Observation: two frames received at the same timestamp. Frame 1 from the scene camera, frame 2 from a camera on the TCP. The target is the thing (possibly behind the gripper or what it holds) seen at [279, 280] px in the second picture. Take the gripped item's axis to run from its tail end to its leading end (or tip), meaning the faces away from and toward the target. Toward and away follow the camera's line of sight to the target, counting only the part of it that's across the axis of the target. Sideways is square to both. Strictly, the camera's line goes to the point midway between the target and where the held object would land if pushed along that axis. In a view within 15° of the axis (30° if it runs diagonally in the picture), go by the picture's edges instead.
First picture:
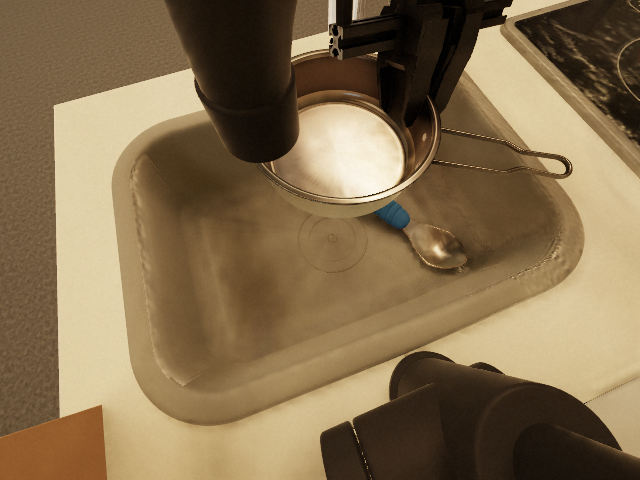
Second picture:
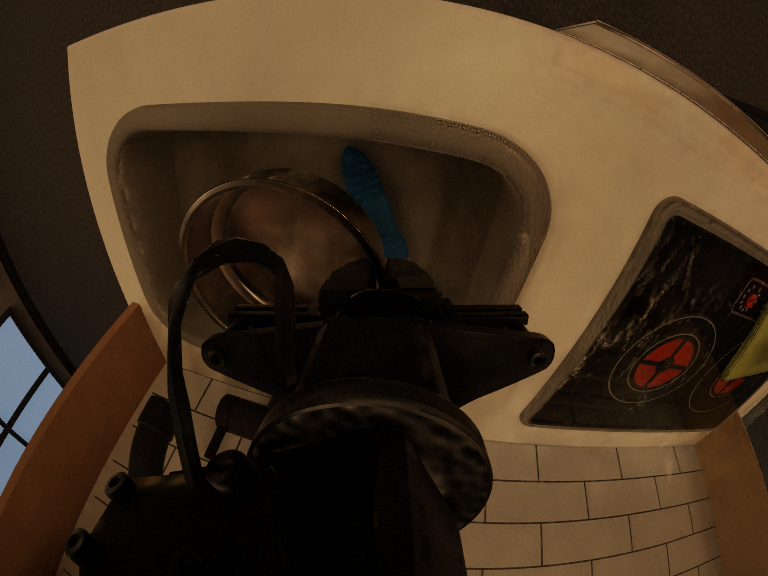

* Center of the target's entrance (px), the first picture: [334, 189]
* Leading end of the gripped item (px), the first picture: [337, 154]
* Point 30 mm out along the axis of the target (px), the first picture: [336, 155]
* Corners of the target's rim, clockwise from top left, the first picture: [119, 143], [434, 49], [594, 246], [160, 432]
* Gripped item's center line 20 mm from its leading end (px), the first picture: [340, 129]
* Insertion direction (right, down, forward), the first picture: [0.02, 0.34, 0.94]
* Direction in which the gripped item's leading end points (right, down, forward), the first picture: [-0.01, 0.34, 0.94]
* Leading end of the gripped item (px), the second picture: [295, 252]
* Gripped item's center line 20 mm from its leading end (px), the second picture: [280, 276]
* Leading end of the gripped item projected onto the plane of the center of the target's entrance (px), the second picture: [296, 250]
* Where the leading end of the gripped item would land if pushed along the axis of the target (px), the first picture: [337, 155]
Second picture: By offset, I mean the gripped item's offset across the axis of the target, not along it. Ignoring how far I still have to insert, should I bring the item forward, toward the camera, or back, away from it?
I should bring it back.
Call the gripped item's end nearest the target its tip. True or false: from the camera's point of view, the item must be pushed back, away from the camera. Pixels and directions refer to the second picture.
True
